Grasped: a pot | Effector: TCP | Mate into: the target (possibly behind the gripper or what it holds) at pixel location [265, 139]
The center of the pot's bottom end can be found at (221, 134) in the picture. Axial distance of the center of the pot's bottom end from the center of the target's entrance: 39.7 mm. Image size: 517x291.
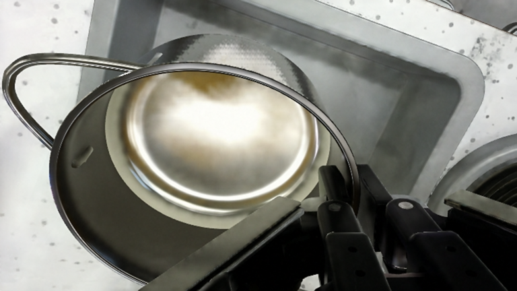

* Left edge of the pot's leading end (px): (129, 125)
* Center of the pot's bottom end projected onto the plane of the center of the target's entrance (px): (227, 115)
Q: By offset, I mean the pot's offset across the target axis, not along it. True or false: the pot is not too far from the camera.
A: True
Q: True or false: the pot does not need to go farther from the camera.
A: False
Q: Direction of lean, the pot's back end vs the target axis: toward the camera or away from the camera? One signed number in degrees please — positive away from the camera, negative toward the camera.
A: 12.7
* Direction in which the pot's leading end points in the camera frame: [0.02, -0.55, 0.84]
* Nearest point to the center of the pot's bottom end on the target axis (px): (266, 162)
